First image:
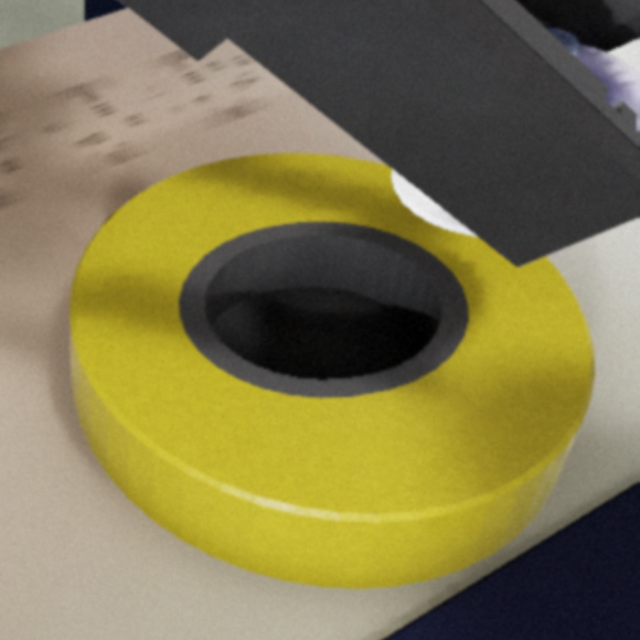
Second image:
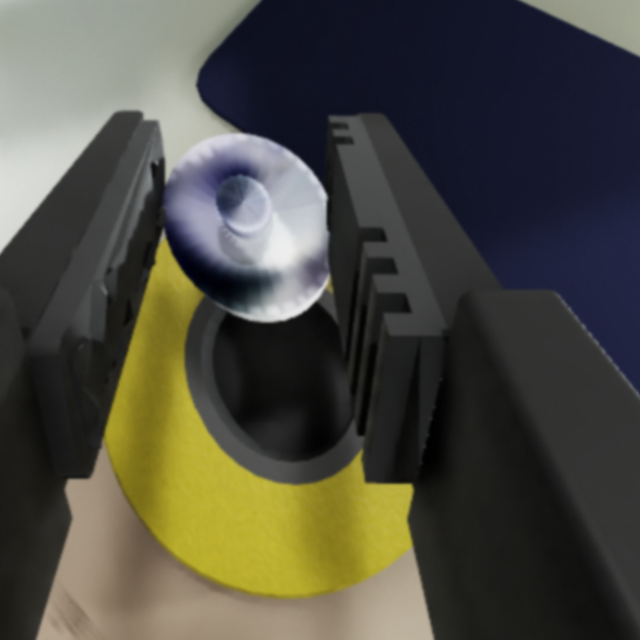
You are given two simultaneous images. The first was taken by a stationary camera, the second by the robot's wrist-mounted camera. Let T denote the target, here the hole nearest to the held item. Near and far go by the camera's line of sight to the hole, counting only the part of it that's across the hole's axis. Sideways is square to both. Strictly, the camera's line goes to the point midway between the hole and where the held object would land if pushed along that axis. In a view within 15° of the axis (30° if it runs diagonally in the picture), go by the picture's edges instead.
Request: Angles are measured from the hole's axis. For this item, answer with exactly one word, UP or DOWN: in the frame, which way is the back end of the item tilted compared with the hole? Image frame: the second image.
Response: DOWN
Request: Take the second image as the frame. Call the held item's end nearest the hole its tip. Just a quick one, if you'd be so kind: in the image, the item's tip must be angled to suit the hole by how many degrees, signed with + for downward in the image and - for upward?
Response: +4.9°
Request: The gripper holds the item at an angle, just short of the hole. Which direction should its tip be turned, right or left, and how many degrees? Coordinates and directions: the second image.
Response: Right, 6.4 degrees
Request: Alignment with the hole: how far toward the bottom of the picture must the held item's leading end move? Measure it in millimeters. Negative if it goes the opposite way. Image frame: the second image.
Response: 16.8
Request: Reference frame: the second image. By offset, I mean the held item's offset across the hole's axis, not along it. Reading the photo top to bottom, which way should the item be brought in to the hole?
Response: Toward the bottom
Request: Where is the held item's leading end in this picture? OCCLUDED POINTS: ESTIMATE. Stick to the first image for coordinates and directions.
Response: [506, 167]
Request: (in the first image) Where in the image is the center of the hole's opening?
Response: [322, 302]
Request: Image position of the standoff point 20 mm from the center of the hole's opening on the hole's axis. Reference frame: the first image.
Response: [343, 180]
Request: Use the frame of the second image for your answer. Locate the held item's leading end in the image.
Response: [254, 236]
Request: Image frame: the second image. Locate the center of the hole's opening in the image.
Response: [277, 366]
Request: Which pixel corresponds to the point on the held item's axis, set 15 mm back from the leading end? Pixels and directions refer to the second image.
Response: [250, 214]
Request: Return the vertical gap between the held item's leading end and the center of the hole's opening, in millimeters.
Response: 25.7 mm
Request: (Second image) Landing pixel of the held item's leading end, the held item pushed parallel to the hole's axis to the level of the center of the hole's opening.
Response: [272, 270]
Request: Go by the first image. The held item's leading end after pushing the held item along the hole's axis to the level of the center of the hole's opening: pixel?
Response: [459, 331]
